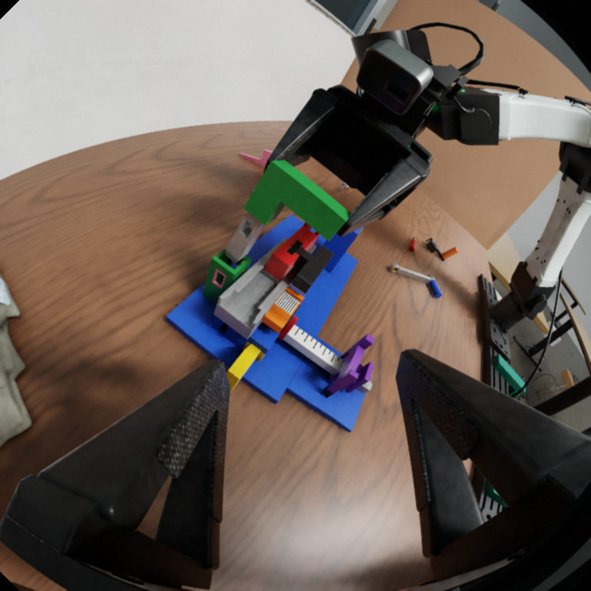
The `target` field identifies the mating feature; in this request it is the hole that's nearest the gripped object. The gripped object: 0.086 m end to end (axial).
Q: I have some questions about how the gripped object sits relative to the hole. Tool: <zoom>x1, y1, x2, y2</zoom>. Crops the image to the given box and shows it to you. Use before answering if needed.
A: <zoom>190, 210, 290, 310</zoom>
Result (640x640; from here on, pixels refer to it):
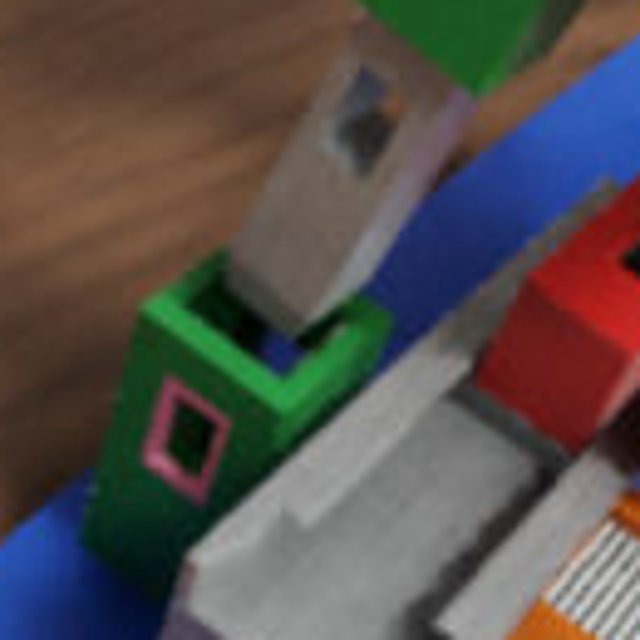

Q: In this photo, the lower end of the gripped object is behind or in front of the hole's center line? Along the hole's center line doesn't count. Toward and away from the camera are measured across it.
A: in front

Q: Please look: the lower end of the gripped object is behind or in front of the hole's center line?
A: in front
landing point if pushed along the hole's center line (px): [268, 328]
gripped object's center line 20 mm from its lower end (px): [346, 185]
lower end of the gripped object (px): [279, 297]
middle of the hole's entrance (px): [271, 311]

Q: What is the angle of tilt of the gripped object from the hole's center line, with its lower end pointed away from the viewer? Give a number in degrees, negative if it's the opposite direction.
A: -3
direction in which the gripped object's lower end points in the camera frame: [-0.53, 0.58, 0.61]
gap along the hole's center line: 5.6 mm
